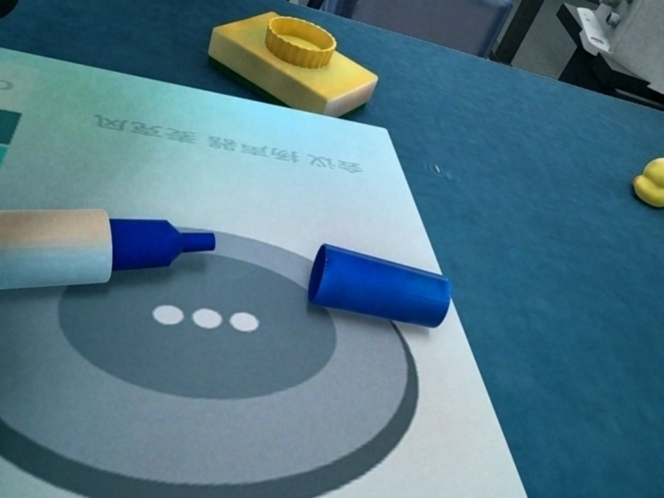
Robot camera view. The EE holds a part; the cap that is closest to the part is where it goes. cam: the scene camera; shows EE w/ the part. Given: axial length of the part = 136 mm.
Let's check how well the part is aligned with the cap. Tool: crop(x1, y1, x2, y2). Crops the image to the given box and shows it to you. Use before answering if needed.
crop(70, 60, 380, 370)
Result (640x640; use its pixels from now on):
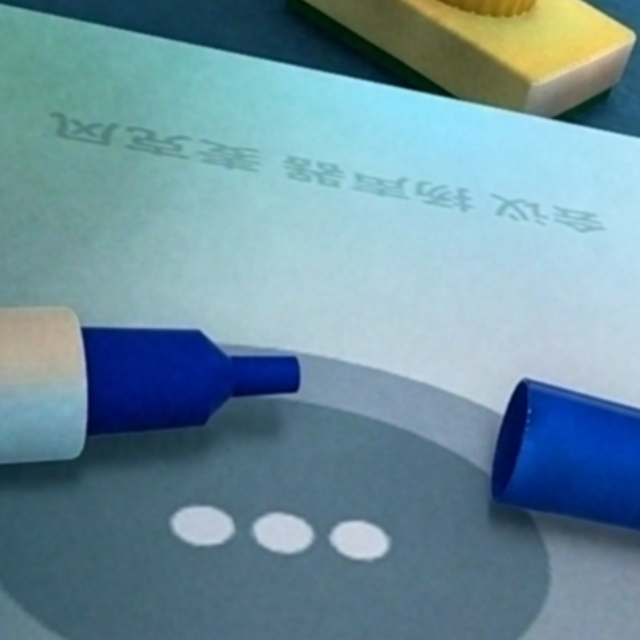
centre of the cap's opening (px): (509, 439)
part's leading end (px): (294, 374)
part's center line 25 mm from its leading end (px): (43, 383)
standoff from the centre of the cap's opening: 24 mm
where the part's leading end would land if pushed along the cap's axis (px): (514, 426)

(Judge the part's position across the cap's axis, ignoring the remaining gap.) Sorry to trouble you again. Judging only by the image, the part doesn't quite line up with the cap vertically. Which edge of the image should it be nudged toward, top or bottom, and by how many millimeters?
Bottom, 2 mm

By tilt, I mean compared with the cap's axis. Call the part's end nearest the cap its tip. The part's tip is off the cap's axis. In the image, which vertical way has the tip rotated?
Up

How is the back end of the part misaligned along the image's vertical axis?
Tilted down

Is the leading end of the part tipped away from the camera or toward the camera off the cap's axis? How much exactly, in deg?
away, 16°

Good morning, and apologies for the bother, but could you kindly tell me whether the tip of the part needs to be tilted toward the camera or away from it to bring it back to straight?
Toward

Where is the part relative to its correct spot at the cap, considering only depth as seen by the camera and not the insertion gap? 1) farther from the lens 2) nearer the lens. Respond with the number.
2

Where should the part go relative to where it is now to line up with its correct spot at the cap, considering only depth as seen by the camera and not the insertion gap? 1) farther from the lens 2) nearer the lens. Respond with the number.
1
